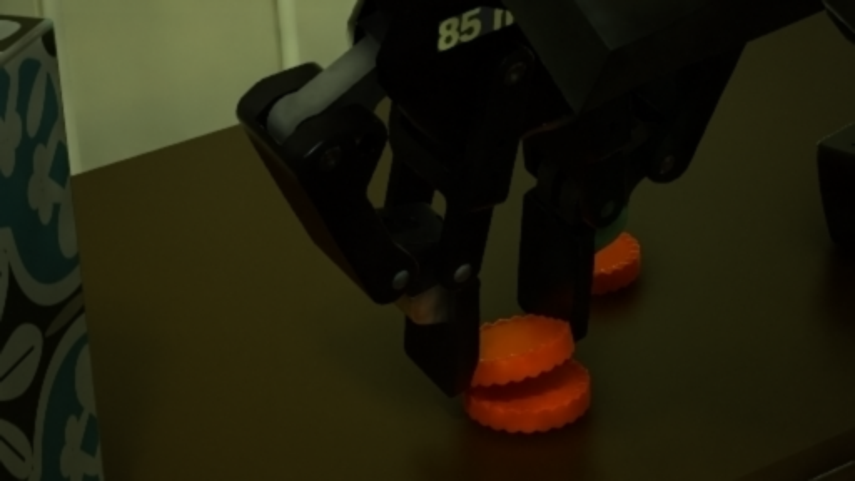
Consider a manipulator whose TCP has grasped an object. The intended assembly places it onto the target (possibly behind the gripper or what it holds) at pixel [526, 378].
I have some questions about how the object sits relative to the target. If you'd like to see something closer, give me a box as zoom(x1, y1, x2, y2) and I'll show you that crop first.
zoom(380, 170, 690, 480)
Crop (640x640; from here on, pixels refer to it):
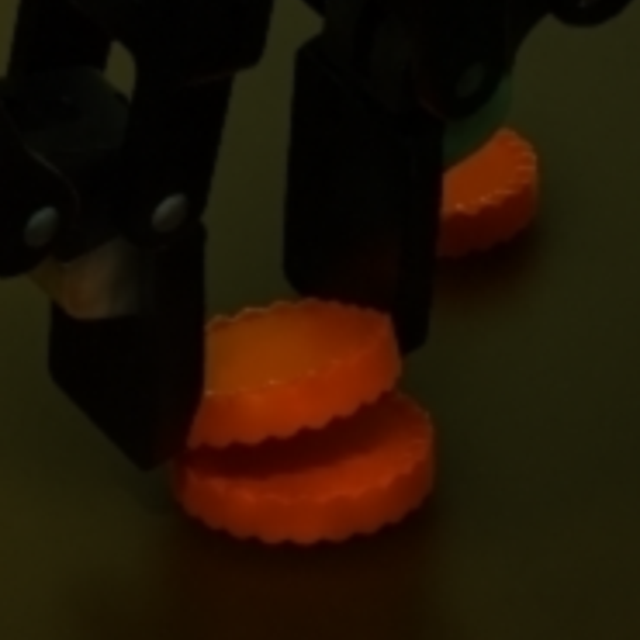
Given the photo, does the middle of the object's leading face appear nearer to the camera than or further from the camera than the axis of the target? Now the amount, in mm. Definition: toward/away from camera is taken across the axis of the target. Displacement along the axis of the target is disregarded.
Nearer, 1 mm
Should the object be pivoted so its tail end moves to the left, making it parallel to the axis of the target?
No
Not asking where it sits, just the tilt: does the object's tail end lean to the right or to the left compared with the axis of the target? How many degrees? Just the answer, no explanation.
Left, 11°
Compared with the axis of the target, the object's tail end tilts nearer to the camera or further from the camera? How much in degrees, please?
Further, 9°
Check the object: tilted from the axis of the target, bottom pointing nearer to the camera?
Yes
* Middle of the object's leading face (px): (273,397)
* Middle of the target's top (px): (301,431)
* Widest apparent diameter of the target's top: 263 px
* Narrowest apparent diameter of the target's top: 127 px
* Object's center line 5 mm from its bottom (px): (264,359)
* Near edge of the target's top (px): (303,497)
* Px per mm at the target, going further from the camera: 4.0
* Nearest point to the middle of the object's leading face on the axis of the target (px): (299,394)
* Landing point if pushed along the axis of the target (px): (274,435)
